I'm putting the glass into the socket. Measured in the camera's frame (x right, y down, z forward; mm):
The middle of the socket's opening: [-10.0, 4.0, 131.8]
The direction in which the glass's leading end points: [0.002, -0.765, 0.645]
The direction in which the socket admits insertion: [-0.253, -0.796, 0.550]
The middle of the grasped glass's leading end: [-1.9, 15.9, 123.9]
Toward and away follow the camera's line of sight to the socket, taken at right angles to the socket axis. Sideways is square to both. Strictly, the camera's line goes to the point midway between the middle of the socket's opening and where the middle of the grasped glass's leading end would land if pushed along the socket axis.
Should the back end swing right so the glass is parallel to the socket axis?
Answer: Yes
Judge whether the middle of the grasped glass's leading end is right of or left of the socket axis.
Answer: Right
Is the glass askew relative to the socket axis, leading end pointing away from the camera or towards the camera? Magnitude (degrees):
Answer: Away, 7°
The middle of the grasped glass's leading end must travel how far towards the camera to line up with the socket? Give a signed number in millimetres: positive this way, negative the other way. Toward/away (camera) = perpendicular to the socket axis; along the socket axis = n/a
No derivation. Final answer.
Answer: 0.6
